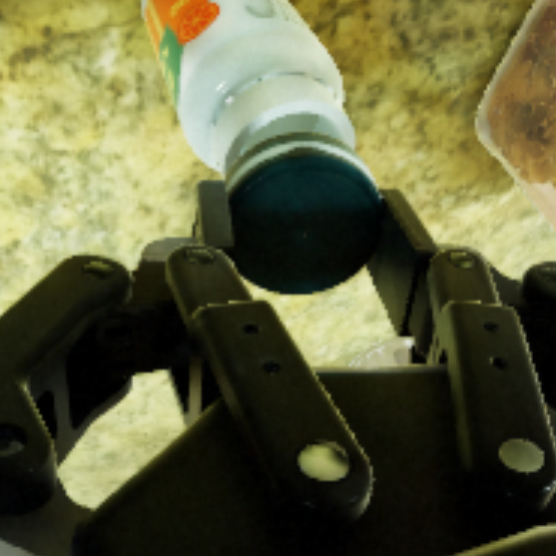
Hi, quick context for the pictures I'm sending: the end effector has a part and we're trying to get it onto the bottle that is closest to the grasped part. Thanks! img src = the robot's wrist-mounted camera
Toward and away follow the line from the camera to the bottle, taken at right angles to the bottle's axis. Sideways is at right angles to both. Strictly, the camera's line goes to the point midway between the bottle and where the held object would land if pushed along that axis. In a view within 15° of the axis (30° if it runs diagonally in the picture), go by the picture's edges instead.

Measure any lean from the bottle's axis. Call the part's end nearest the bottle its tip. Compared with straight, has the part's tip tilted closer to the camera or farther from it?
Farther from the camera.
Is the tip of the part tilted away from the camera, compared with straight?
Yes
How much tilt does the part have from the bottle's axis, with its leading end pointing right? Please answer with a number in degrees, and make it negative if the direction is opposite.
6.2
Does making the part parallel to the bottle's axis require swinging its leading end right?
No
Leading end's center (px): (296, 202)
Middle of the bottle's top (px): (291, 159)
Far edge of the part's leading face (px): (322, 259)
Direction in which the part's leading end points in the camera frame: [0.01, -0.50, 0.87]
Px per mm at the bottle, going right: 3.7
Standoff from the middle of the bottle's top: 15.8 mm
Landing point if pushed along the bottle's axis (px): (278, 163)
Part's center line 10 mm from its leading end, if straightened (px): (309, 229)
